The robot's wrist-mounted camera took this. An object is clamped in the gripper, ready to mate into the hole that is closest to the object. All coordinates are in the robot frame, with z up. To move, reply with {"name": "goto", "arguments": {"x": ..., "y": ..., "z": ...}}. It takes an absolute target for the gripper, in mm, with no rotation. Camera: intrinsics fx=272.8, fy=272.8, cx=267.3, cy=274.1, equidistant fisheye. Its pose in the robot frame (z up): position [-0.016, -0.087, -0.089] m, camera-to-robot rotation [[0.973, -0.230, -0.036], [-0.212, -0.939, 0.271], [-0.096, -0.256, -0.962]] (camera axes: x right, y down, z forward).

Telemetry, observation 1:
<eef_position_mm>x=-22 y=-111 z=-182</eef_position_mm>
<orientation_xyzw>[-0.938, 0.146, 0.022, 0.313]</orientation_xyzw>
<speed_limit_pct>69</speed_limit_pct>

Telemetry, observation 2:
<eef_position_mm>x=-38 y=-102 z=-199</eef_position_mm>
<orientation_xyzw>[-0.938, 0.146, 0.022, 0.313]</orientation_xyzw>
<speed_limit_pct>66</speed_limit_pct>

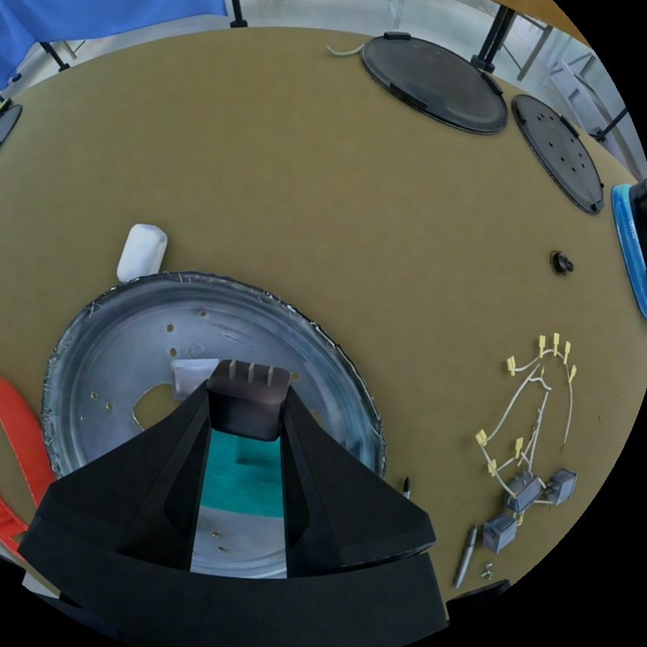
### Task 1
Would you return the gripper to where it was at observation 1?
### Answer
{"name": "goto", "arguments": {"x": -22, "y": -111, "z": -182}}

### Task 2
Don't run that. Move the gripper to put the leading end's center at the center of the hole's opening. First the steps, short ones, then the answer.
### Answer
Now at x=-38 y=-102 z=-199
Move by x=-1 y=-23 z=-19
x: -38 - 1 = -39
y: -102 - 23 = -125
z: -199 - 19 = -218
So: {"name": "goto", "arguments": {"x": -39, "y": -125, "z": -218}}
